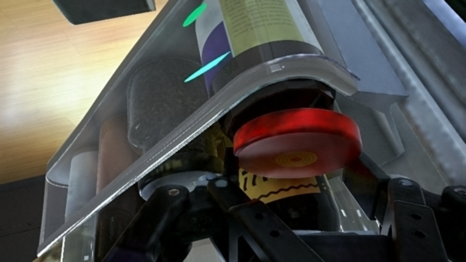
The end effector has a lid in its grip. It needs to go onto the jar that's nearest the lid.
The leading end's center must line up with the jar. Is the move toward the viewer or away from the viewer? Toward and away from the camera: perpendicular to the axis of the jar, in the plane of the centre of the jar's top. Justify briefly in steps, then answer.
Leading end at [293, 140], jar at [281, 124]
Gap along the axis ≈ 7.6 mm
Pushed straight on, it lands at [289, 128]
Its miss has a component of 6.1 px away from the viewer
Scale that way ≈ 0.89 px/mm
Offset = 6.1 / 0.89 = 6.9 mm
Answer: Toward
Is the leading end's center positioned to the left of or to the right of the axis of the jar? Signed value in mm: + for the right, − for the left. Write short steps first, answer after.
Leading end at [293, 140], jar at [281, 124]
Gap along the axis ≈ 7.6 mm
Pushed straight on, it lands at [289, 128]
Its miss has a component of 6.9 px to the right
Scale that way ≈ 1.91 px/mm
Offset = 6.9 / 1.91 = 3.6 mm
Answer: 3.6
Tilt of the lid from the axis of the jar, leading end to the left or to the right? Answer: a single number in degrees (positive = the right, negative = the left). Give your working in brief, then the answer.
Leading end at [293, 140]
10 mm back along its center line: [295, 157]
If it were straight, that would be at [300, 156]
The difference has a component of 4.3 px to the left
At about 1.99 px/mm, that's 4.3 / 1.99 = 2.2 mm
Its tail end leans asin(2.2 / 10) = 13° that way, so its leading end points to the right
Answer: 13
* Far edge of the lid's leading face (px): [300, 161]
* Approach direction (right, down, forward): [-0.21, -0.84, 0.50]
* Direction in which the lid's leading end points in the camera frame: [0.01, -0.88, 0.47]
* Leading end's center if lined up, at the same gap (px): [285, 137]
